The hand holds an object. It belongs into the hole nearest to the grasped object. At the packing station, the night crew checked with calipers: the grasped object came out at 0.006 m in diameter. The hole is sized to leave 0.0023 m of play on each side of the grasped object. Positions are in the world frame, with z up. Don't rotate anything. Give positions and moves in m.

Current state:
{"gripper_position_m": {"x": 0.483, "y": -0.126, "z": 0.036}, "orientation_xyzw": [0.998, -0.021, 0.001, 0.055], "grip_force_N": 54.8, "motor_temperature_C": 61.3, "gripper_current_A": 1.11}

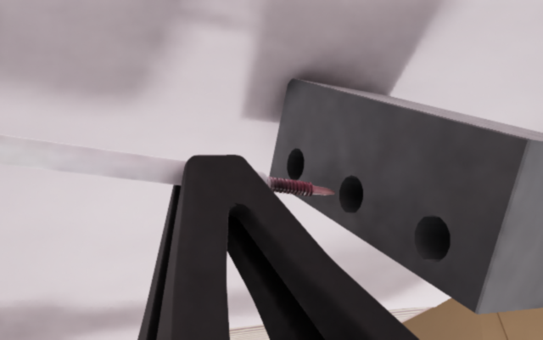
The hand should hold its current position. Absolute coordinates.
{"x": 0.483, "y": -0.126, "z": 0.036}
